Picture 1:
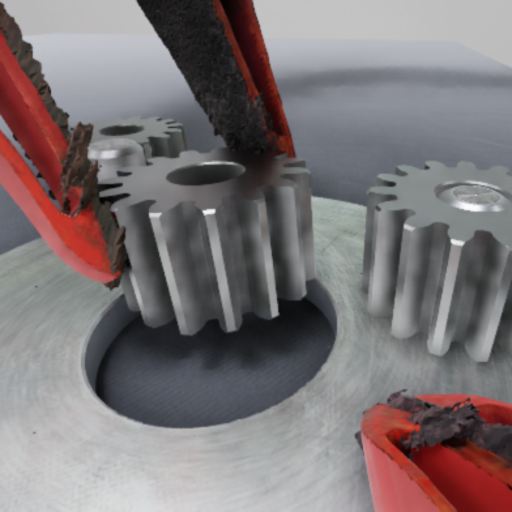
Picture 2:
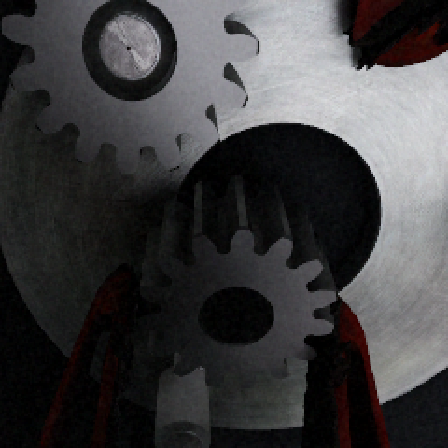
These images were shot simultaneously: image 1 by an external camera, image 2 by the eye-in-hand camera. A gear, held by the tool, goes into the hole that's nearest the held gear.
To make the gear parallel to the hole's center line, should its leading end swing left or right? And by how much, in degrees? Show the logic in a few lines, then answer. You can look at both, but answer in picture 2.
Leading end at (231, 255)
20 mm back along its center line: (234, 303)
If it were straight, that would be at (237, 298)
The difference has a component of 3.4 px left
At about 4.64 px/mm, that's 3.4 / 4.64 = 0.7 mm
Its back end leans asin(0.7 / 20) = 2° that way, so its leading end points right
So: left, 2 degrees
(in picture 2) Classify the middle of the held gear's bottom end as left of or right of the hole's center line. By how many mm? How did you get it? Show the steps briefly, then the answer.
Leading end at (231, 255), hole at (274, 229)
Gap along the axis ≈ 2.8 mm
Pushed straight in, it lands at (230, 250)
Its miss has a component of 47.8 px left
Scale that way ≈ 4.06 px/mm
Offset = 47.8 / 4.06 = 11.8 mm
So: left, 11.8 mm
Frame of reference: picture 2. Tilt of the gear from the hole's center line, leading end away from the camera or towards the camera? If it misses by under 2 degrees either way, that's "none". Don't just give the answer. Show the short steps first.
If it were straight, the gear would be seen about 28° from end-on
It's seen about 31° from end-on
Its back end leans 31 - 28 = 3° away from the camera, so its leading end points towards the camera
So: towards
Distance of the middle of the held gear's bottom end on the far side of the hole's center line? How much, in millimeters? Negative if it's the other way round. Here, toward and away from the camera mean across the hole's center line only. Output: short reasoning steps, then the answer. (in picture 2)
Picture 2: leading end at (231, 255), hole at (274, 229)
Picture 1: leading end at (225, 277), hole at (218, 320)
Let g be the gap along the axis, d the offset away from picture 2's camera, and s the offset to the right in picture 2
s ≈ -11.8 mm
In picture 2 it looks 2.7 mm out along the axis: 0.44 g + 0.89 d + 0.09 s = 2.7
In picture 1 it looks 9.6 mm out along the axis: 0.77 g + 0.31 d - 0.55 s = 9.6
Solving: g = 2.9 mm, d = 2.8 mm
So: +2.8
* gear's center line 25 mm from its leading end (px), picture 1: (206, 173)
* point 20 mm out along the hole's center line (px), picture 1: (204, 238)
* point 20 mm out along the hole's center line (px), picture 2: (287, 268)
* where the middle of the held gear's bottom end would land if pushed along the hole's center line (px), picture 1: (227, 287)
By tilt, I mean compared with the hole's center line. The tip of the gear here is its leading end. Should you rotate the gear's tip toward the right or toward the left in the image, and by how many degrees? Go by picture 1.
Toward the left, 2°
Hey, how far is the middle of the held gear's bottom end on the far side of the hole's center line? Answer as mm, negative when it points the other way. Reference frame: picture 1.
+11.7
